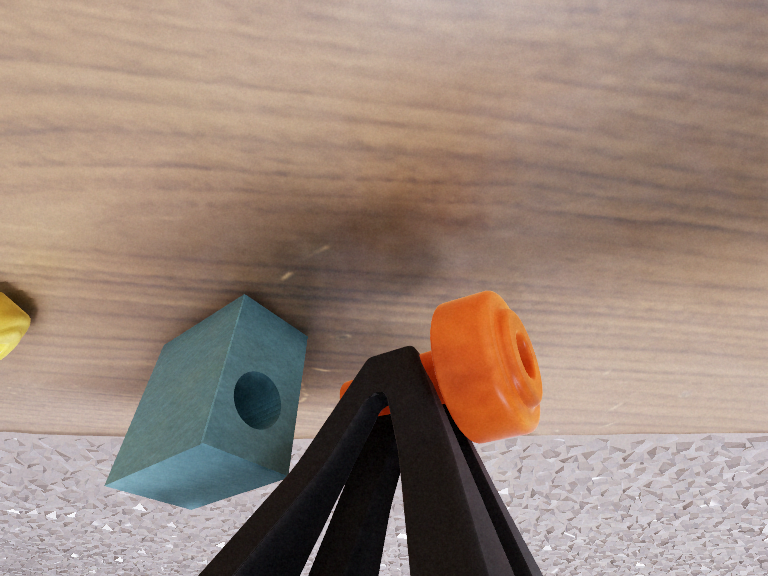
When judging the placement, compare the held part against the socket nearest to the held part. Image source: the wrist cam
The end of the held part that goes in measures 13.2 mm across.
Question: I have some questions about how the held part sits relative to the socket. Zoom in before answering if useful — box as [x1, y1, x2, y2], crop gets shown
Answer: [100, 146, 530, 576]
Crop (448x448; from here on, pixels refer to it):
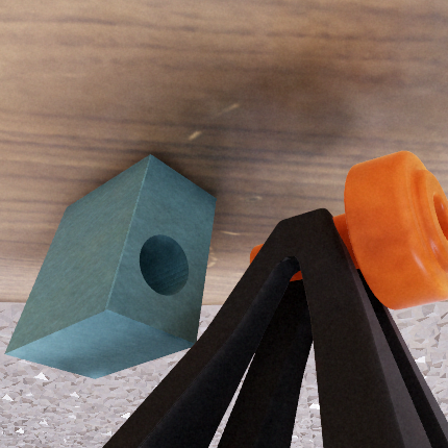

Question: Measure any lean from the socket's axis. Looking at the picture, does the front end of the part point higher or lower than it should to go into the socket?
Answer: higher

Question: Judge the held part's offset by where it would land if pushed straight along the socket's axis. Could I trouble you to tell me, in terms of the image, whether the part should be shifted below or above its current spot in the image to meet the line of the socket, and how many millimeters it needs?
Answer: Above, 10.3 mm

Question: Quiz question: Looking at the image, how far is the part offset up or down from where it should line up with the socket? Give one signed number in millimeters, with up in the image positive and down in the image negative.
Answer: -10.3 mm

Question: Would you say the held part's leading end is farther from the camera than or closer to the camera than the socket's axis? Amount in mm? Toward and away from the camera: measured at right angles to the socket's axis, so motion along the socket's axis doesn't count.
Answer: 1.1 mm farther

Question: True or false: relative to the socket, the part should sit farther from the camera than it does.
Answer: False

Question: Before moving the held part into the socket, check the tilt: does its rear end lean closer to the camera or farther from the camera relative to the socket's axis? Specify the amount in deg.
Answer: 1° closer

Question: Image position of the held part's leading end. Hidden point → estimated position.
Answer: [260, 263]

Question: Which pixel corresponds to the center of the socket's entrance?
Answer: [165, 264]

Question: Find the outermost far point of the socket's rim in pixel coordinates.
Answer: [186, 256]

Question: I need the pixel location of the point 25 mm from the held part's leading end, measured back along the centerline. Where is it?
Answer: [342, 242]

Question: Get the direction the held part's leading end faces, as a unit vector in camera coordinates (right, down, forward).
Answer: [-0.83, 0.32, 0.46]

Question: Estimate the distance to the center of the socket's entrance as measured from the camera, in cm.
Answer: 14.3 cm

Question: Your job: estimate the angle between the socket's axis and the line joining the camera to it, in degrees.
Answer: 44

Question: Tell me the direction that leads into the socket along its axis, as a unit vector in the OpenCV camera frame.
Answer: [-0.80, 0.42, 0.43]

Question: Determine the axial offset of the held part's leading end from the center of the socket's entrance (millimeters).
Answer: 31.5

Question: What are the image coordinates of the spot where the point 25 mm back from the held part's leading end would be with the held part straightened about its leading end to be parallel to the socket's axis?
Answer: [338, 231]

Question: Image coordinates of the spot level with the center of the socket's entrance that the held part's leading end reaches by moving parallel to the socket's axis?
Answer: [179, 296]

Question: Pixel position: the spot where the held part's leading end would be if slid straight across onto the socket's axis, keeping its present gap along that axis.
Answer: [243, 228]
